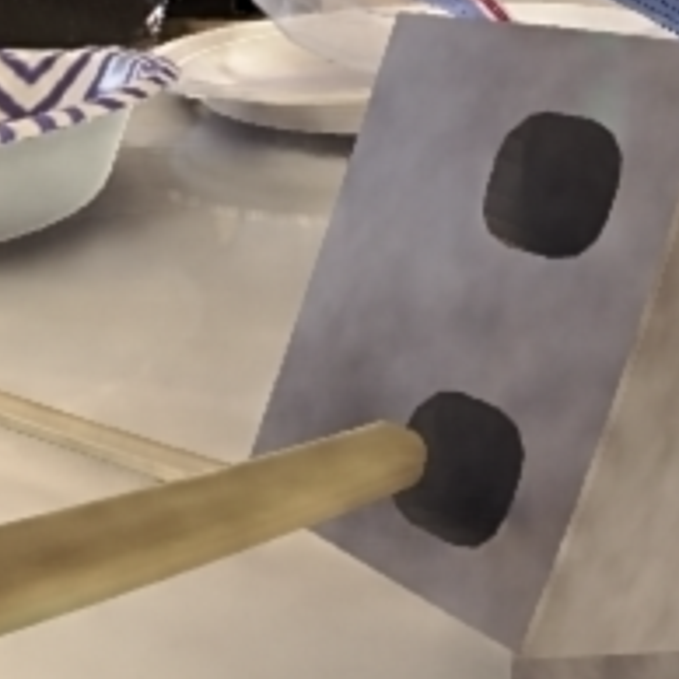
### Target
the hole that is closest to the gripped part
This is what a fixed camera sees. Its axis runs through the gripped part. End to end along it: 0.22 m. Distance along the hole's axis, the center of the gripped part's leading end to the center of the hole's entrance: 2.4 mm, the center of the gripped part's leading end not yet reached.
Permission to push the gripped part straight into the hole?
No. Tilt the gripped part's rear end 15.8° up in the image and 11.3° away from the camera, pivoting on its leading end. Shift the gripped part 3.6 mm toward the camera. Then push it straight in.
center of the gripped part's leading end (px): (395, 454)
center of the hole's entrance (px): (454, 469)
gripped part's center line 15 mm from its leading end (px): (261, 497)
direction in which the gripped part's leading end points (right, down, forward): [0.66, -0.03, 0.75]
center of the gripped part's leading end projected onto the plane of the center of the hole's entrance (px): (417, 457)
